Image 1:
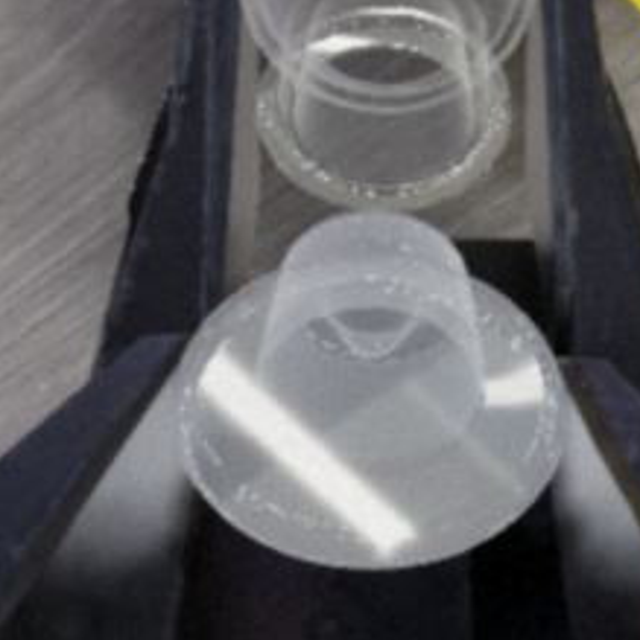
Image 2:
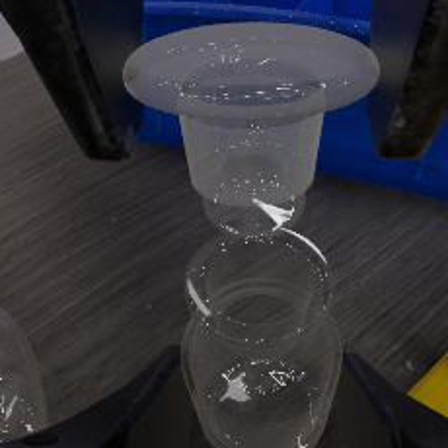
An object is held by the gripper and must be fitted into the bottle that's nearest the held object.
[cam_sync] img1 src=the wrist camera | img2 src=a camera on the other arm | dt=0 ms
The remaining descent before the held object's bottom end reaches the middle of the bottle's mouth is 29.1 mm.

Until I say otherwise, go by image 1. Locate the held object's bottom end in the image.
(373, 288)
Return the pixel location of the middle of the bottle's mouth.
(383, 123)
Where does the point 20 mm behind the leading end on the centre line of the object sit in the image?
(369, 415)
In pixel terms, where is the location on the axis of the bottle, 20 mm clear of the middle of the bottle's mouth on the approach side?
(381, 233)
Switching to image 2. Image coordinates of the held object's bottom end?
(252, 172)
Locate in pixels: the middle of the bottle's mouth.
(258, 277)
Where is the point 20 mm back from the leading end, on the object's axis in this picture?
(251, 62)
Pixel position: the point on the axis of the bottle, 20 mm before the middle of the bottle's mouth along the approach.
(257, 211)
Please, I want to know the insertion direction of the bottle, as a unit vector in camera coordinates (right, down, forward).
[-0.04, 0.59, 0.81]
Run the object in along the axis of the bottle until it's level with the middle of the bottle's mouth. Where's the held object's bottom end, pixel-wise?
(255, 275)
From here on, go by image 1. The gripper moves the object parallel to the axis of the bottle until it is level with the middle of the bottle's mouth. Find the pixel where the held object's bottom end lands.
(378, 120)
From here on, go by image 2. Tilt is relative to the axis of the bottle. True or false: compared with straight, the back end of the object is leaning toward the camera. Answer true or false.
false
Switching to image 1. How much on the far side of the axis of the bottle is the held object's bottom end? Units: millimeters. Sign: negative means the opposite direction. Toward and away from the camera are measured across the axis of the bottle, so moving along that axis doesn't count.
-0.4
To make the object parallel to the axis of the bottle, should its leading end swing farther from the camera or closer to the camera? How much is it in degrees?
closer, 9°
